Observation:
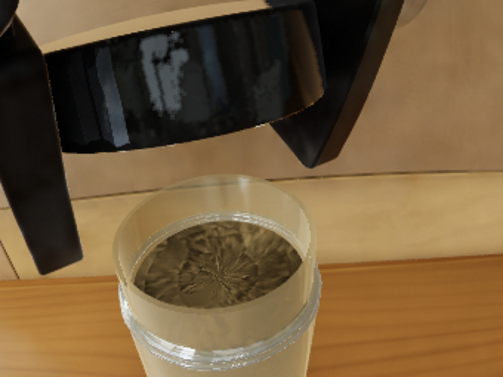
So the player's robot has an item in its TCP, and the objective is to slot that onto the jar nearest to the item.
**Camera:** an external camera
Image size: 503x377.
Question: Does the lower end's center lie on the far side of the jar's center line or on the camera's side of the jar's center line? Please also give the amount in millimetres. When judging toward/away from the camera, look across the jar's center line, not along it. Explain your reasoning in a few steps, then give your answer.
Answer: Lower end at (175, 97), jar at (212, 232)
Gap along the axis ≈ 29.3 mm
Pushed straight on, it lands at (203, 240)
Its miss has a component of 7.1 px towards the camera
Scale that way ≈ 3.44 px/mm
Offset = 7.1 / 3.44 = 2.1 mm
So: camera's side, 2.1 mm
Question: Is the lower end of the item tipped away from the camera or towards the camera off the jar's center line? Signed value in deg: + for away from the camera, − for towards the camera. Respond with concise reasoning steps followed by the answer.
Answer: If it were straight, the item would be seen about 68° from end-on
It's seen about 77° from end-on
Its back end leans 77 - 68 = 9° away from the camera, so its lower end points towards the camera
So: -9
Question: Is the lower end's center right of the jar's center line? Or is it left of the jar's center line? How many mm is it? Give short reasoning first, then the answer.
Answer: Lower end at (175, 97), jar at (212, 232)
Gap along the axis ≈ 29.3 mm
Pushed straight on, it lands at (203, 240)
Its miss has a component of 10.7 px left
Scale that way ≈ 5.19 px/mm
Offset = 10.7 / 5.19 = 2.1 mm
So: left, 2.1 mm
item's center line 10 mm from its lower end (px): (160, 33)
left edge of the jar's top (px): (111, 247)
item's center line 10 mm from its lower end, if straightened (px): (160, 35)
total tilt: 10°
